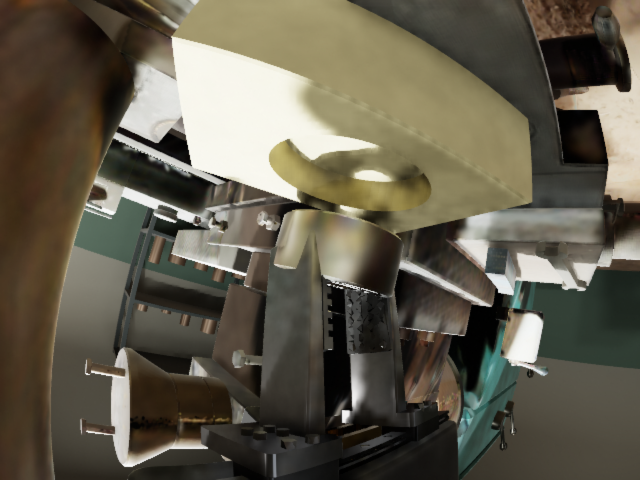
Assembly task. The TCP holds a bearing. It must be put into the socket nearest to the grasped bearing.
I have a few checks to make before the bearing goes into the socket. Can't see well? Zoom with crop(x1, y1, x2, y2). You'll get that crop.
crop(190, 80, 490, 380)
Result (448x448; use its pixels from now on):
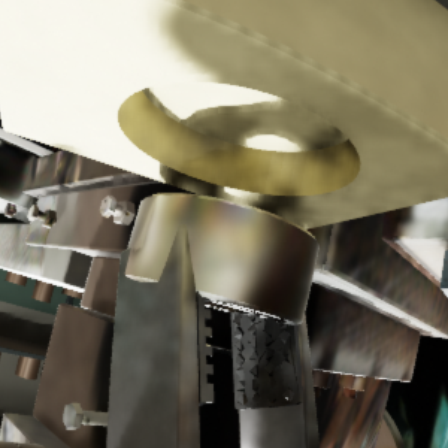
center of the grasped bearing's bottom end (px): (229, 225)
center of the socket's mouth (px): (236, 150)
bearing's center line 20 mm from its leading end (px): (211, 296)
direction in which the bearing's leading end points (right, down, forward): [0.25, -0.95, 0.18]
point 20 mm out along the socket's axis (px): (215, 237)
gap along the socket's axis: 10 mm
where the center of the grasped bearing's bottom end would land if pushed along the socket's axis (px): (237, 191)
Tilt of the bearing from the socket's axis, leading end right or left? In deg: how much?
right, 0.8°
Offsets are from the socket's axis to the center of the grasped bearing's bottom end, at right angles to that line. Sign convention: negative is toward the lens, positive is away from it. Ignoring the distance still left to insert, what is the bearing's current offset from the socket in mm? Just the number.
28
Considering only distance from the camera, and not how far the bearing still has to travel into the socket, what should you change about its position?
Move it closer to the camera
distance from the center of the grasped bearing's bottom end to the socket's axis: 28 mm
